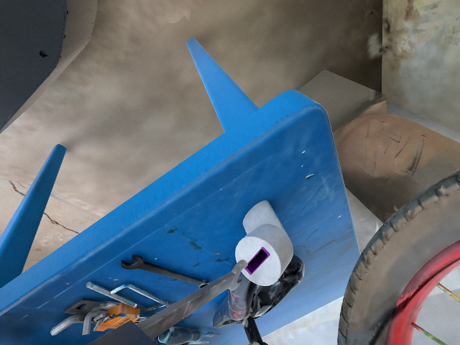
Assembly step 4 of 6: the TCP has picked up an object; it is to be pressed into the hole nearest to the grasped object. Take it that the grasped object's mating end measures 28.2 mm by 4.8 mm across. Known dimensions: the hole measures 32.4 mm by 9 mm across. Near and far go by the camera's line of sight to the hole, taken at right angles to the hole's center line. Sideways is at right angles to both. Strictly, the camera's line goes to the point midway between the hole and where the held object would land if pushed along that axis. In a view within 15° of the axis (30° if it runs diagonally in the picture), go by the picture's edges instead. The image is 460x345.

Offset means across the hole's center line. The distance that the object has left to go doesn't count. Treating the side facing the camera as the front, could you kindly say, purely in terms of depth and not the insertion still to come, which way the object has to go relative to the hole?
Toward the front
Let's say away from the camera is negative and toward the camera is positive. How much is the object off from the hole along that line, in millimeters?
-5.9 mm
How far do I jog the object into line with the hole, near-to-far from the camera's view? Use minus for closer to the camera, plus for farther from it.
-5.9 mm
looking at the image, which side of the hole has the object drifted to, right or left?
left
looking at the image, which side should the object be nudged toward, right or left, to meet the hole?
right
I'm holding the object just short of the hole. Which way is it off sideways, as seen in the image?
Left.
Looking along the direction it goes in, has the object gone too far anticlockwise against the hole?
Yes
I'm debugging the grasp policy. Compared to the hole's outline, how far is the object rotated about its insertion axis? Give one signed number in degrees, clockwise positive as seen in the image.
-21°
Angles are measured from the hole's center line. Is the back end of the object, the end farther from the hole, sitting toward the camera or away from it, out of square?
Toward the camera
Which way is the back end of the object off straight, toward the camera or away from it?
Toward the camera, by 16°.
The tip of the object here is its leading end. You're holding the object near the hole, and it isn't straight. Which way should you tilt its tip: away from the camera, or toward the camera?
toward
